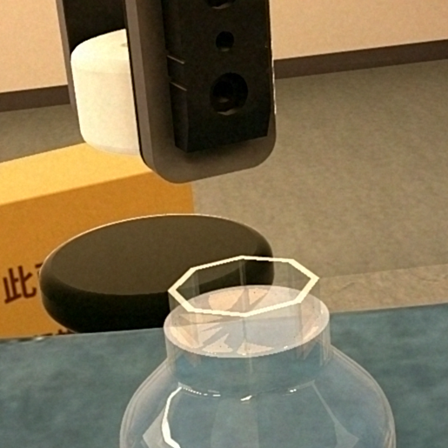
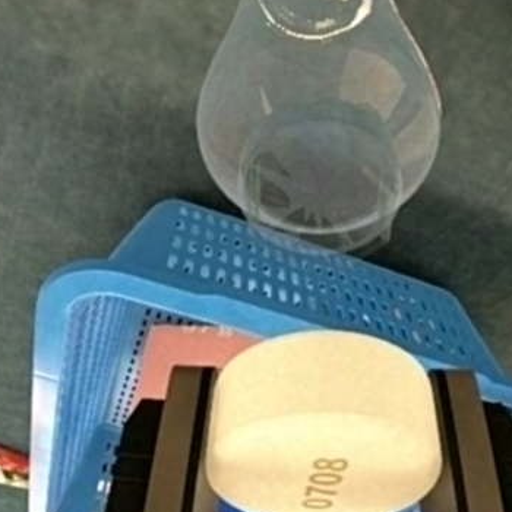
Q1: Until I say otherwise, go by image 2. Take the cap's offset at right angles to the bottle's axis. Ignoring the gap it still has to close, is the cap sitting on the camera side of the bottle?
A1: No

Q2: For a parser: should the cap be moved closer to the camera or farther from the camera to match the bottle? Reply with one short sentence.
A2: It should be moved closer to the camera.
